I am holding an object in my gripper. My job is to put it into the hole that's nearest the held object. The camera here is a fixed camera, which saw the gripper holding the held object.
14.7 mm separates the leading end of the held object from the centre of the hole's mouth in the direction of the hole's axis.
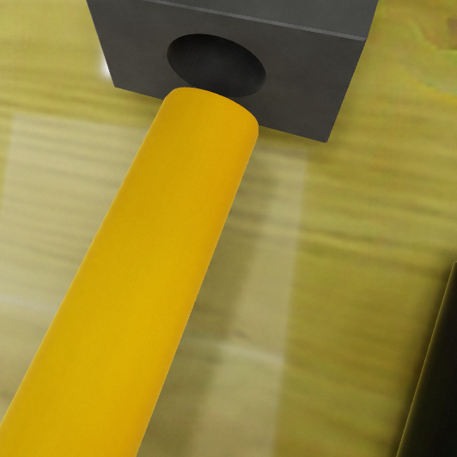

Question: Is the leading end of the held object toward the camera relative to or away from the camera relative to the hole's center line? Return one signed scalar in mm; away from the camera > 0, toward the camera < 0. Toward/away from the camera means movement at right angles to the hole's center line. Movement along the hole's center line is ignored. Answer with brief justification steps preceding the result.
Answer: Leading end at (214, 108), hole at (214, 67)
Gap along the axis ≈ 14.7 mm
Pushed straight in, it lands at (232, 62)
Its miss has a component of 10.9 px toward the camera
Scale that way ≈ 2.12 px/mm
Offset = 10.9 / 2.12 = 5.1 mm
Answer: -5.1

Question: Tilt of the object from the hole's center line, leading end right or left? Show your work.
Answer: Leading end at (214, 108)
50 mm back along its center line: (131, 294)
If it were straight, that would be at (138, 295)
The difference has a component of 6.4 px left
At about 4.55 px/mm, that's 6.4 / 4.55 = 1.4 mm
Its rear end leans asin(1.4 / 50) = 2° that way, so its leading end points right
Answer: right

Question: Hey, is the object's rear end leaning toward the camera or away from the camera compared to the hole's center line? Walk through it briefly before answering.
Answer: If it were straight, the object would be seen about 61° from end-on
It's seen about 69° from end-on
Its rear end leans 69 - 61 = 8° away from the camera, so its leading end points toward the camera
Answer: away
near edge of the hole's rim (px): (225, 38)
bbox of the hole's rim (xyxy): [166, 33, 265, 97]
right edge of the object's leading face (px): (259, 126)
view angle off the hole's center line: 57°
